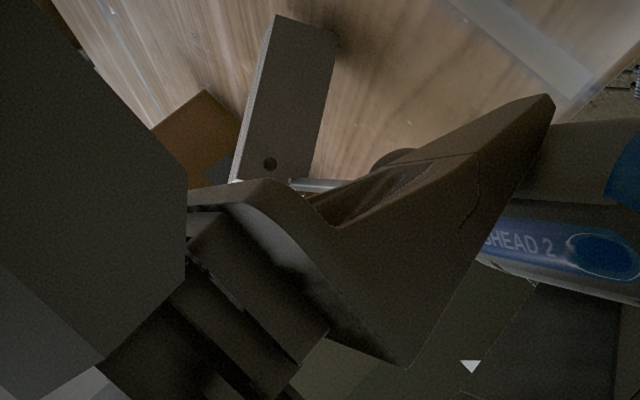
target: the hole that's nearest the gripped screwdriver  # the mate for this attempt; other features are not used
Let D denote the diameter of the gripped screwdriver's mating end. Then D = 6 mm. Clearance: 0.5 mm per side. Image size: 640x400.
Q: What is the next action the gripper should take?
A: Tilt the gripped screwdriver's rear end 7 degrees left and 5 degrees up in the image, pivoting on its leading end. Move the gripped screwdriver 8 mm left and 10 mm up in the image. Then slide it straight in.
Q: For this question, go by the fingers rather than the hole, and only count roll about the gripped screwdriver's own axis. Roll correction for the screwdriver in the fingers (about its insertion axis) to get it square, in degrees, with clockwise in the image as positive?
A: 27°
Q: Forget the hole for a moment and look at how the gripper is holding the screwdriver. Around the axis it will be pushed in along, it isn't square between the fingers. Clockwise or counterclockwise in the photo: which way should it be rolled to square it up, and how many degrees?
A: clockwise, 27 degrees
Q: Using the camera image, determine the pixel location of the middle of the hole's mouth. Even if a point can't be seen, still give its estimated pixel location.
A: (270,164)
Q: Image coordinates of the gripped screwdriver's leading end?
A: (288,183)
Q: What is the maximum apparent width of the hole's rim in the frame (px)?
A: 14 px
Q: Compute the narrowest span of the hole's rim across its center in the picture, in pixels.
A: 14 px
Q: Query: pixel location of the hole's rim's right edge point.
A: (277,164)
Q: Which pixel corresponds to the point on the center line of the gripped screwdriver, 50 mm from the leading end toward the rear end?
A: (329,186)
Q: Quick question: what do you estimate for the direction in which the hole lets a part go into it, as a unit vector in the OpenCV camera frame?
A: [-0.26, 0.04, 0.96]
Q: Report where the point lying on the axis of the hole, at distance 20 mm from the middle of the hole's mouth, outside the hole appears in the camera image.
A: (278,159)
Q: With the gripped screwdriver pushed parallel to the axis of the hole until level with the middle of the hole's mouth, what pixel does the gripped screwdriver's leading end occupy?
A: (286,184)
